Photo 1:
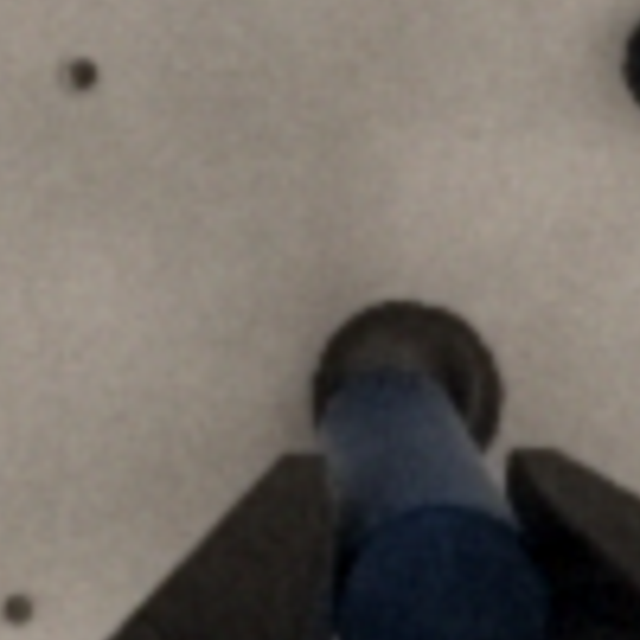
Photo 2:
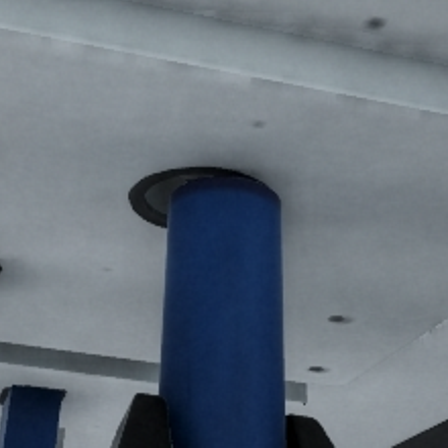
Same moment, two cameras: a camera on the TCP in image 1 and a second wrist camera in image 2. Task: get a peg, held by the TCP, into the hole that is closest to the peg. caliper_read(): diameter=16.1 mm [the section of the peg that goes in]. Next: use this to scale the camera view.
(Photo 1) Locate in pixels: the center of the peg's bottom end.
[389, 436]

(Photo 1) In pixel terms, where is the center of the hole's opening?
[408, 397]

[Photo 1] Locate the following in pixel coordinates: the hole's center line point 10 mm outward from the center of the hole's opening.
[416, 418]

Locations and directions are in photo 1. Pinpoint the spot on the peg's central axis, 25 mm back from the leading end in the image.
[410, 504]

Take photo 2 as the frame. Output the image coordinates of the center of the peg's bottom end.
[225, 200]

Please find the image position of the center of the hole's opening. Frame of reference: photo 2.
[202, 202]

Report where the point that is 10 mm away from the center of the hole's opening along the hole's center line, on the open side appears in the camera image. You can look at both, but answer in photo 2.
[199, 266]

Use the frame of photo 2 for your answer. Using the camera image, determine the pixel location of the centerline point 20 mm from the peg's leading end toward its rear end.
[222, 336]

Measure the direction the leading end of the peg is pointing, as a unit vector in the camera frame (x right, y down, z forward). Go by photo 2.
[0.05, -0.83, 0.56]

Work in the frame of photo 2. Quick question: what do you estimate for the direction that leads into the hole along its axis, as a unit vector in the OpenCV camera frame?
[0.06, -0.83, 0.55]

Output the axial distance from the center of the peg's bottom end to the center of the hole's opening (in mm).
1.2

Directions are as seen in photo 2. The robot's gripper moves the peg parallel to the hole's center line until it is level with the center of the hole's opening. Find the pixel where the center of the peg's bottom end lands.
[225, 193]

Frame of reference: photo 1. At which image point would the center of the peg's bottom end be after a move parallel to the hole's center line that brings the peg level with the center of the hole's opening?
[388, 433]

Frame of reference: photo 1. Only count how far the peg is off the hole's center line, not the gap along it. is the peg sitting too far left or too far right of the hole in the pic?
too far left

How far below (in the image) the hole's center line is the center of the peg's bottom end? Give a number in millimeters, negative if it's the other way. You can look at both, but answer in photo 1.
+4.1
